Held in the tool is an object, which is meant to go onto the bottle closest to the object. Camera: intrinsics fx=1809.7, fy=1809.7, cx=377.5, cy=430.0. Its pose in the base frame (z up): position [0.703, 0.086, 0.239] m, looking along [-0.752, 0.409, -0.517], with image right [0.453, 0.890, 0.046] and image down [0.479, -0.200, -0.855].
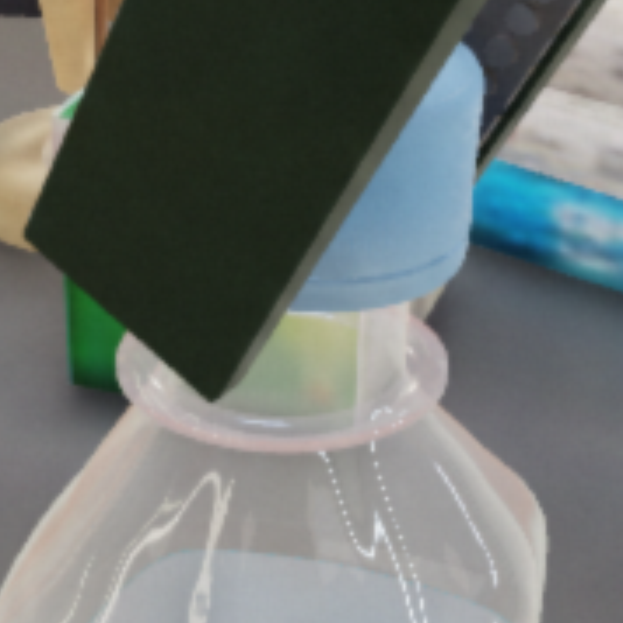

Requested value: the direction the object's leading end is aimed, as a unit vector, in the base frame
[-0.04, -0.03, -1.00]

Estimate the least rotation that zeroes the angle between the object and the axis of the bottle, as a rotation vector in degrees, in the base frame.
[1, -2, 0]

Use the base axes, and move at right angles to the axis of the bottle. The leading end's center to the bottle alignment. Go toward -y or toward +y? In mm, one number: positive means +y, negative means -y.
-1.1

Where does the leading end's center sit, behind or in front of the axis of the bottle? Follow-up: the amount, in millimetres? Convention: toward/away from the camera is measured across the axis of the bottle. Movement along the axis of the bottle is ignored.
1.4 mm in front

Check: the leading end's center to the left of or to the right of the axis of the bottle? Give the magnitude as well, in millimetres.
1.9 mm right

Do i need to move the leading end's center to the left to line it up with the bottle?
Yes

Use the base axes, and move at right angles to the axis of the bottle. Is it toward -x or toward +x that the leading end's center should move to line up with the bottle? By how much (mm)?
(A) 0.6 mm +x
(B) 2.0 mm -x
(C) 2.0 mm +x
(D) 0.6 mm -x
B

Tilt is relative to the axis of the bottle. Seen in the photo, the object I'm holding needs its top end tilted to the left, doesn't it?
Yes

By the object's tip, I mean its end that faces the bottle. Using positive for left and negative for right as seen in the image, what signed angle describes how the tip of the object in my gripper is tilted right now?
2.3°

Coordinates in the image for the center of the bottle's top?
[283, 353]

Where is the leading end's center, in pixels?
[304, 235]

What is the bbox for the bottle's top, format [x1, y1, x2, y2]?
[115, 279, 448, 441]

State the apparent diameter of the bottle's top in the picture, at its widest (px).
333

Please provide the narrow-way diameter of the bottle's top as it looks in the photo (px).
160

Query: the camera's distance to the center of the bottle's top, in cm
18.4 cm

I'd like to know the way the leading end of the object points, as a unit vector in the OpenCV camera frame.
[-0.09, 0.84, 0.54]

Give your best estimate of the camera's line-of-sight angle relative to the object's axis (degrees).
63.5

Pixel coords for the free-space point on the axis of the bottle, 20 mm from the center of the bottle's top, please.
[287, 171]

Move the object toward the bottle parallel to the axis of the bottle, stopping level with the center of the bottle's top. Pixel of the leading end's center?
[301, 360]
